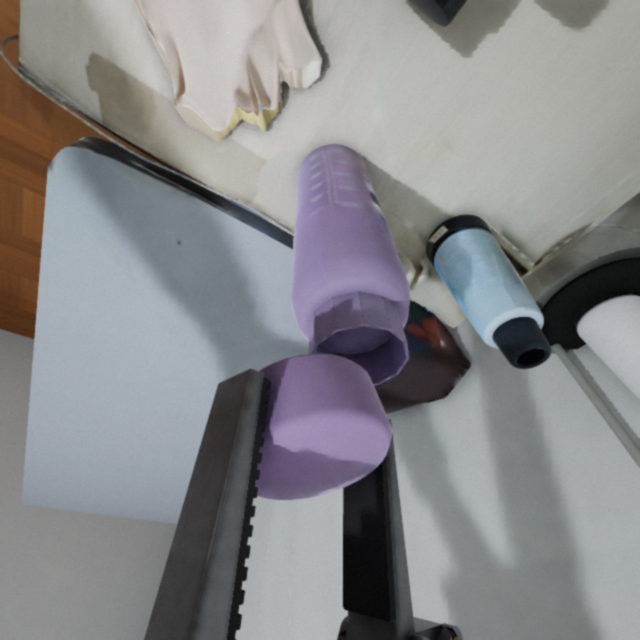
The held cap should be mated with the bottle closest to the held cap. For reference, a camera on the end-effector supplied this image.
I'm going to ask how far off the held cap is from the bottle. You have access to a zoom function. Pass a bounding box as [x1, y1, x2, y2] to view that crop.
[100, 180, 450, 530]
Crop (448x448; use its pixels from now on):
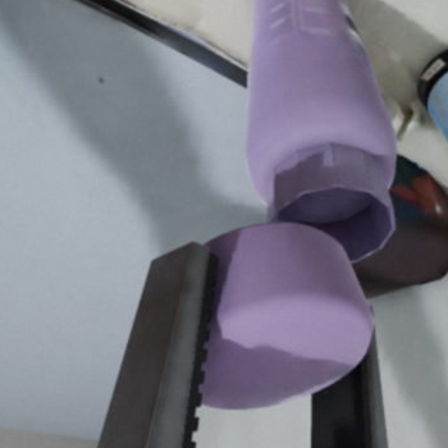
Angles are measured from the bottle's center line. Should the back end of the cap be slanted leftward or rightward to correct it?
It should be slanted leftward.
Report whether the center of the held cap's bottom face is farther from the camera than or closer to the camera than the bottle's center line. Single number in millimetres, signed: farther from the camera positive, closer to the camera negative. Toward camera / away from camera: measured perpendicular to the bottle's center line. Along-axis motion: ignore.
-15
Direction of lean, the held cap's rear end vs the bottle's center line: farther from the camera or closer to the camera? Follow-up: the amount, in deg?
2° closer
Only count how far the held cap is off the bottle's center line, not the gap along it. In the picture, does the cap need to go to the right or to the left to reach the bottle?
It needs to go to the right.
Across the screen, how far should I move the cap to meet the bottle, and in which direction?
26 mm to the right
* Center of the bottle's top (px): (331, 230)
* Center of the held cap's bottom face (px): (260, 282)
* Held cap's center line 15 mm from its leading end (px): (270, 326)
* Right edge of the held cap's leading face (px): (346, 262)
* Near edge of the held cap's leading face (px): (248, 223)
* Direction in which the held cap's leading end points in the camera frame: [-0.22, -0.64, 0.73]
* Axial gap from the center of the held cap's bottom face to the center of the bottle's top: 31 mm
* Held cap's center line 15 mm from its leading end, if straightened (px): (260, 328)
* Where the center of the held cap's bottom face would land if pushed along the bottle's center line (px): (261, 209)
